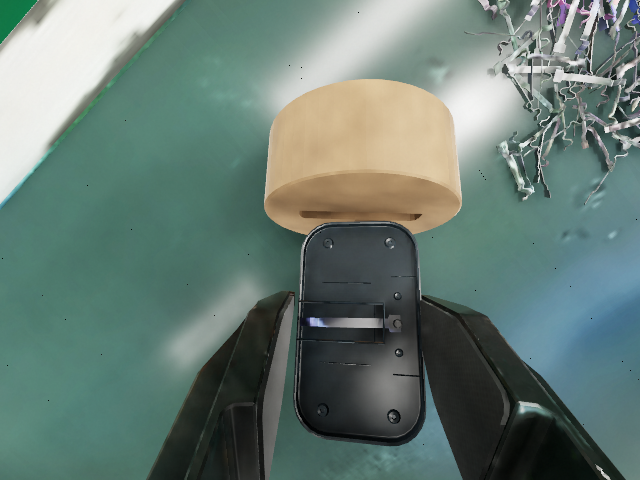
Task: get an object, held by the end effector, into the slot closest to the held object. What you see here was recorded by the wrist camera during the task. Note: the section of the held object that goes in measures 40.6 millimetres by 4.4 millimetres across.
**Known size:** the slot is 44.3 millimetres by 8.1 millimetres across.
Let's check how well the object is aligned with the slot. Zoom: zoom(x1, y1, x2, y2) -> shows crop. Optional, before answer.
zoom(190, 170, 500, 480)
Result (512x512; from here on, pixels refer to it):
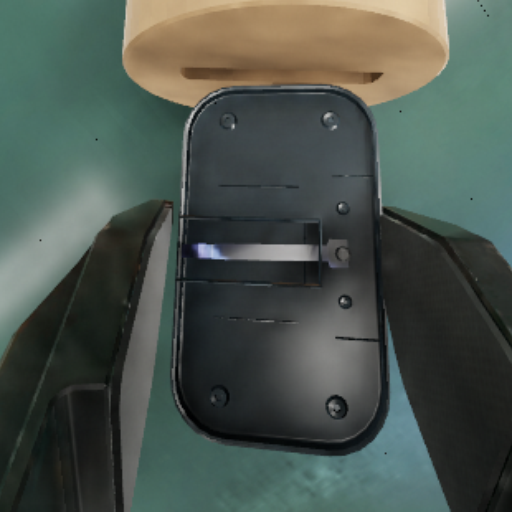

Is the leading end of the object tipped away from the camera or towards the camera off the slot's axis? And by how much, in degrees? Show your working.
If it were straight, the object would be seen about 72° from end-on
It's seen about 72° from end-on
Its tail end leans 72 - 72 = 0°
Answer: 0°

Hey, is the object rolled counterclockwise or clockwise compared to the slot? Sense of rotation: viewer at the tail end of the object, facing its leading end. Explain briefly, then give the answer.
Across its leading end, its midline runs from [211, 89] to [348, 86]
Matched to the slot, that would run from [210, 85] to [346, 90]
So it's rolled about 10° counterclockwise
Answer: counterclockwise

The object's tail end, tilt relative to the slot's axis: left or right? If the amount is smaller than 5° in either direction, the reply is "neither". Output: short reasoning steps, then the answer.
Leading end at [278, 87]
50 mm back along its center line: [277, 333]
If it were straight, that would be at [279, 333]
The difference has a component of 2.4 px left
At about 5.22 px/mm, that's 2.4 / 5.22 = 0.5 mm
Its tail end leans asin(0.5 / 50) = 1° that way, so its leading end points right
Answer: neither

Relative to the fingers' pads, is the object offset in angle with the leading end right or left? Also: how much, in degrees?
0°
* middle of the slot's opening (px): [279, 76]
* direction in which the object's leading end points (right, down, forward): [0.04, -0.96, 0.26]
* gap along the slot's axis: 3.3 mm
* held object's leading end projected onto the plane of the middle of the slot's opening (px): [278, 73]
